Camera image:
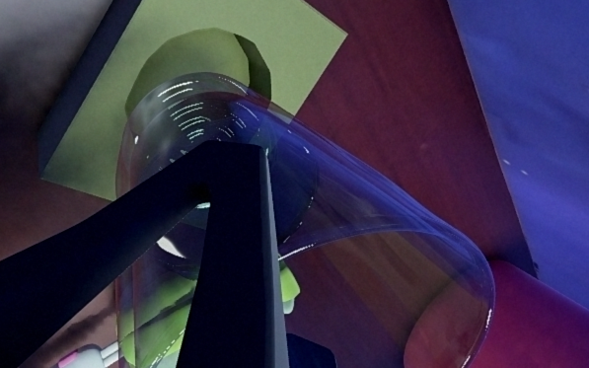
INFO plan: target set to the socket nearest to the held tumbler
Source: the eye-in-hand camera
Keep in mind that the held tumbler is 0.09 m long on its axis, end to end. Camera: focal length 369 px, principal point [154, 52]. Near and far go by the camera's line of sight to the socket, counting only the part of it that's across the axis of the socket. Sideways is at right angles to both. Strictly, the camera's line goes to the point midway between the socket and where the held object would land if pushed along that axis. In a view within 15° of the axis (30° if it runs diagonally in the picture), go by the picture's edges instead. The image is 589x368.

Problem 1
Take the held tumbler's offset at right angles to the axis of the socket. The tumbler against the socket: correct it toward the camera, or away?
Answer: toward the camera
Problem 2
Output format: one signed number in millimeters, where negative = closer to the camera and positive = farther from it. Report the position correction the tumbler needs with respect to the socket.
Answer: -5
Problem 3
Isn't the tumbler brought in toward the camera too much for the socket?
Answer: No
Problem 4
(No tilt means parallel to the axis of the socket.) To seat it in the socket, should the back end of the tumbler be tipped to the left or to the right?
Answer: right
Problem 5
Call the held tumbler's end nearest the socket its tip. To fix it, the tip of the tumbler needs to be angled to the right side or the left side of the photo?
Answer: It needs to be angled to the left side.
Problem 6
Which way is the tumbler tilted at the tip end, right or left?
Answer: Right
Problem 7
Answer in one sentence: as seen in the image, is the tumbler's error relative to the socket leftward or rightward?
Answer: Its error is leftward.
